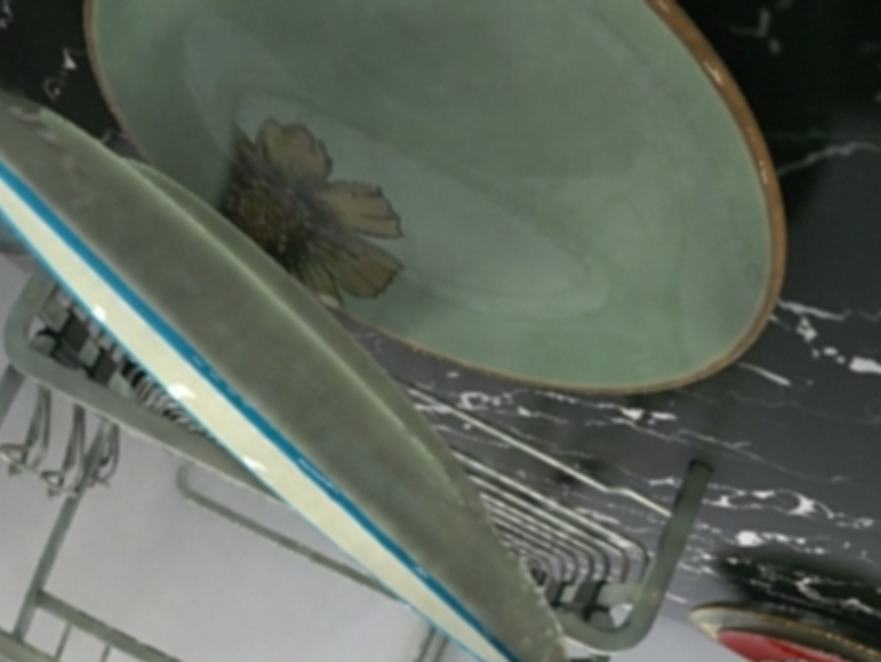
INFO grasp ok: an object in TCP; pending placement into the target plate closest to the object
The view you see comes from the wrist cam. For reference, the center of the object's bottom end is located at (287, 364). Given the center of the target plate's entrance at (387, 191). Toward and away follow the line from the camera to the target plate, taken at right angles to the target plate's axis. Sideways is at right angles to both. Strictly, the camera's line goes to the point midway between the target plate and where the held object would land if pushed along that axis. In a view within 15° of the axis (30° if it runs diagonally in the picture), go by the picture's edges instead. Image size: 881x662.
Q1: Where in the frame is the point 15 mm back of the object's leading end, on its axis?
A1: (246, 409)
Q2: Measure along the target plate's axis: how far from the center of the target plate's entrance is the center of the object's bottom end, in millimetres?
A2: 51 mm
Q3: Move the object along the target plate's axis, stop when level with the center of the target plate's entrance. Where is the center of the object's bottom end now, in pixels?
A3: (384, 208)
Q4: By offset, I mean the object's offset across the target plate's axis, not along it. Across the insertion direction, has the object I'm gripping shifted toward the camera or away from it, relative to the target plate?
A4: It has shifted away from the camera.
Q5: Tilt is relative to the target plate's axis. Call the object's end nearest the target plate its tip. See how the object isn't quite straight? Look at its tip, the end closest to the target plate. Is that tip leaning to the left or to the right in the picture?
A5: Right
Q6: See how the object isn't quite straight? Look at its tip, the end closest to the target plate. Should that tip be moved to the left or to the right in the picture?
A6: Left
